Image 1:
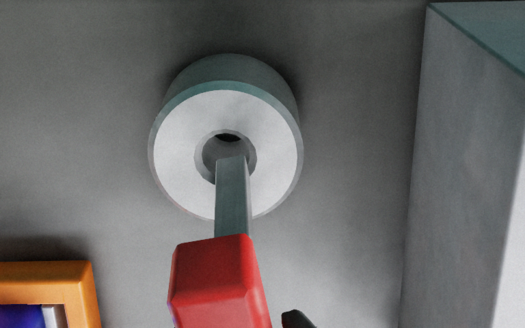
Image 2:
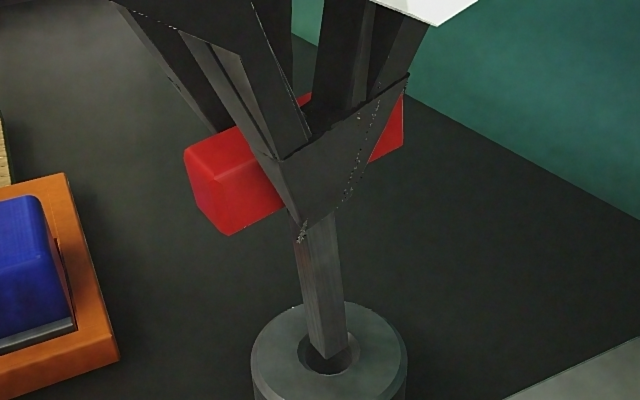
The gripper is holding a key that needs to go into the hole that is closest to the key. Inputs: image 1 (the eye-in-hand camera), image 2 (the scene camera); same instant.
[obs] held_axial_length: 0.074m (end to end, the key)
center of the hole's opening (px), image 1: (225, 158)
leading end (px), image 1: (233, 168)
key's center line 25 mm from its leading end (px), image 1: (234, 223)
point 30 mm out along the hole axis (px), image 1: (219, 211)
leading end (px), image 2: (329, 344)
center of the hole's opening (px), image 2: (328, 350)
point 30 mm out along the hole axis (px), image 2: (326, 269)
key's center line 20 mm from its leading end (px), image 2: (322, 295)
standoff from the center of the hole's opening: 5.2 mm
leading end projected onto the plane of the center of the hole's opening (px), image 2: (330, 357)
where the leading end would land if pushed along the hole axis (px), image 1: (233, 160)
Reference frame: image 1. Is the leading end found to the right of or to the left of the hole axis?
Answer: right
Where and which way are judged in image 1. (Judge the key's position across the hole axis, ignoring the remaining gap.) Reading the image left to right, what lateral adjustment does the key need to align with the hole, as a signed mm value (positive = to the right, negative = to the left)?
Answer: -2.4 mm
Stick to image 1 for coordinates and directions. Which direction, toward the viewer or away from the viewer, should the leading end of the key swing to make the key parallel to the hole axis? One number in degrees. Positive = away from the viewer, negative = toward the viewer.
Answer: 6
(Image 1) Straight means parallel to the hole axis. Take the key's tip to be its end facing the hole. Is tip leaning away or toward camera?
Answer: toward
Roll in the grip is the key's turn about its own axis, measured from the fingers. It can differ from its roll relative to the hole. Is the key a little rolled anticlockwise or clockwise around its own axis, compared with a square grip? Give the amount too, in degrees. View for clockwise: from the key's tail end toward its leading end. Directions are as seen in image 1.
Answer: 0°
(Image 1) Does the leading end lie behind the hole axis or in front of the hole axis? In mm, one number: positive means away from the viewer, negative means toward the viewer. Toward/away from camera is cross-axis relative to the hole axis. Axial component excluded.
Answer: 0.4
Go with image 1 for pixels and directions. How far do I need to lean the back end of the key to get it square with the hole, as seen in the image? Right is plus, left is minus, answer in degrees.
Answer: -3°
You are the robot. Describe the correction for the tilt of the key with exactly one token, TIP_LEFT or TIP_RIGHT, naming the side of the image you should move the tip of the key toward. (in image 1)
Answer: TIP_RIGHT
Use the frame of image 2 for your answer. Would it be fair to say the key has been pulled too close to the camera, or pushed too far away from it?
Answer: pulled
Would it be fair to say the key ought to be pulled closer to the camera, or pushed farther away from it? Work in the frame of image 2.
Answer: pushed
